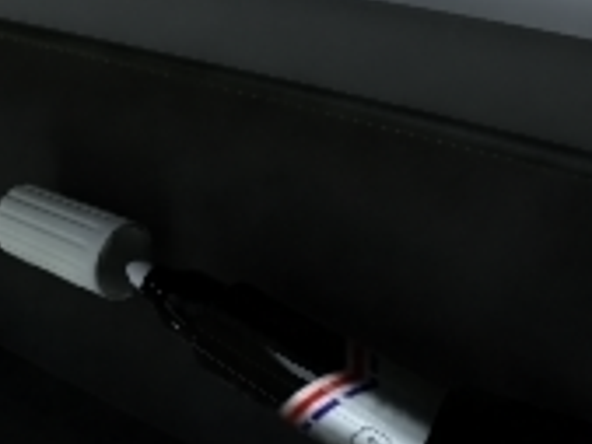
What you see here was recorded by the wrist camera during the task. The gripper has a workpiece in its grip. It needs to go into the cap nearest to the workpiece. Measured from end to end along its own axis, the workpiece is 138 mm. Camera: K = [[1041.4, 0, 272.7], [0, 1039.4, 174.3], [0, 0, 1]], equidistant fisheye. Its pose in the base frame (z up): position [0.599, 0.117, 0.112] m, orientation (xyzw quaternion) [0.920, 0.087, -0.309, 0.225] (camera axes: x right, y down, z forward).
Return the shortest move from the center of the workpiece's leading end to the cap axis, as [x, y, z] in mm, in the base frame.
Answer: [0.1, -0.7, -1.6]
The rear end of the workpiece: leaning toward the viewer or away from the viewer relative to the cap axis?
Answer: Away
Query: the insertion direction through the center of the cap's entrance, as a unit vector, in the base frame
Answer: [-1.00, -0.07, 0.00]
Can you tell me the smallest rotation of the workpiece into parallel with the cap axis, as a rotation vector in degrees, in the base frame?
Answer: [0, 2, 9]
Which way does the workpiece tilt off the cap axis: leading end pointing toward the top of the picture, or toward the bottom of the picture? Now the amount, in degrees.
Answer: 8 degrees up
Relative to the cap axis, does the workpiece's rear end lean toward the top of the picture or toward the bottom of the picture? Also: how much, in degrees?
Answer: 8 degrees down
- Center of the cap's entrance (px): (126, 261)
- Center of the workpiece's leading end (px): (128, 265)
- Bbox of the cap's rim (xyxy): [101, 228, 150, 294]
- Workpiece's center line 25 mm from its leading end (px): (244, 336)
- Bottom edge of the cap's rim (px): (113, 294)
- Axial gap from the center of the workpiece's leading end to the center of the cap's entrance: 2.3 mm
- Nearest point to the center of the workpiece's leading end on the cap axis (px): (135, 265)
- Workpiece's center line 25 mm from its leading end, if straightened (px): (248, 313)
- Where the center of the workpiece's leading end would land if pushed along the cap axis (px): (119, 261)
